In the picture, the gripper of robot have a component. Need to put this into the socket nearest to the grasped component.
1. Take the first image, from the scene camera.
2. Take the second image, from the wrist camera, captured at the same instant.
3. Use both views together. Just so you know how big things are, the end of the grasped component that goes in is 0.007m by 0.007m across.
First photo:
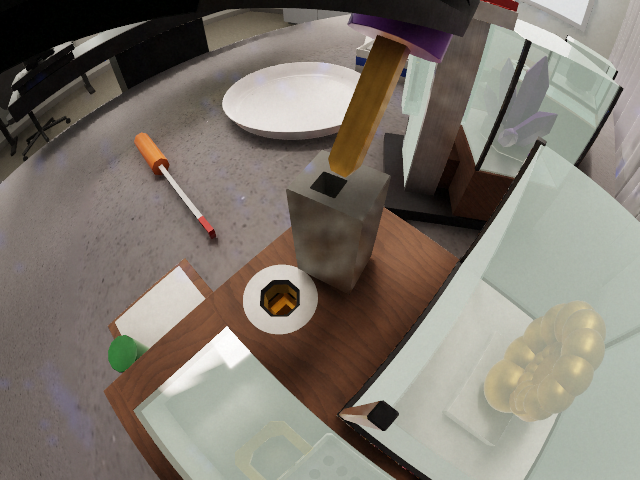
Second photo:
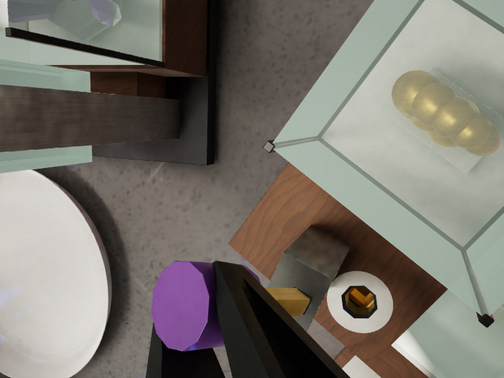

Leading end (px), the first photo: [340, 172]
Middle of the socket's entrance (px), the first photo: [328, 184]
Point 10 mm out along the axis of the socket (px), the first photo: [329, 157]
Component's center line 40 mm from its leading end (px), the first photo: [402, 24]
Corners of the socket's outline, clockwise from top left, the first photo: [323, 171], [348, 180], [334, 198], [309, 188]
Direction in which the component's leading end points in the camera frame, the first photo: [-0.32, 0.76, 0.56]
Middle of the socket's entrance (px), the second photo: [299, 300]
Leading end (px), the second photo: [302, 301]
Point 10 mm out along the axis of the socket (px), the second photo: [292, 311]
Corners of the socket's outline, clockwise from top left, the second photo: [293, 286], [313, 297], [304, 315], [285, 304]
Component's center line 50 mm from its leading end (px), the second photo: [198, 304]
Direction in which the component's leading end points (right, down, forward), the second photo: [0.64, 0.18, 0.74]
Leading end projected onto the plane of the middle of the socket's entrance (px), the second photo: [308, 293]
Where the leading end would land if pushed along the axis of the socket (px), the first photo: [339, 193]
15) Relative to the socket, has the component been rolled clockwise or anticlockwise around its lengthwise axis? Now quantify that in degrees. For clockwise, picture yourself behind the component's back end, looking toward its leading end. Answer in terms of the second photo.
Anticlockwise, 1°
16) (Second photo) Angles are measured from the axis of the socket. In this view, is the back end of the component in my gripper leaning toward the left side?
Yes
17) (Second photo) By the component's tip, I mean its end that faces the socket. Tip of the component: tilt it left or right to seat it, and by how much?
Left by 21°
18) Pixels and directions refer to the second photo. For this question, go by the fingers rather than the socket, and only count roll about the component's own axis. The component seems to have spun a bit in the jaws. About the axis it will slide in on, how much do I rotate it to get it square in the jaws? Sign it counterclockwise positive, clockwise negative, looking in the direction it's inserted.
-30°
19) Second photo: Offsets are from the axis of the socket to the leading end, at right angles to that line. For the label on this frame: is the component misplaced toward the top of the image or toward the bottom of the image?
Top
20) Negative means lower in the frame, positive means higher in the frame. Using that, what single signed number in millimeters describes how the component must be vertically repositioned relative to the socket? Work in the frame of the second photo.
-3.3 mm
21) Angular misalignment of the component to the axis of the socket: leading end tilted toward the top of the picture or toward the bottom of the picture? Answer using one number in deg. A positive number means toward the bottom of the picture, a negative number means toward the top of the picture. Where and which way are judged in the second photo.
+17
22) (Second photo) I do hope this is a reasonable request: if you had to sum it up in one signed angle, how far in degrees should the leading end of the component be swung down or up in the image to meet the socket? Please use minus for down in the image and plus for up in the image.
+17°
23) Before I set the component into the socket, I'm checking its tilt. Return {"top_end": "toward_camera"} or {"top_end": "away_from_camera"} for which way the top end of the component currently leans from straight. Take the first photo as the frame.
{"top_end": "away_from_camera"}
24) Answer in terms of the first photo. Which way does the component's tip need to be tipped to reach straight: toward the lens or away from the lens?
Away from the lens, by 21°.
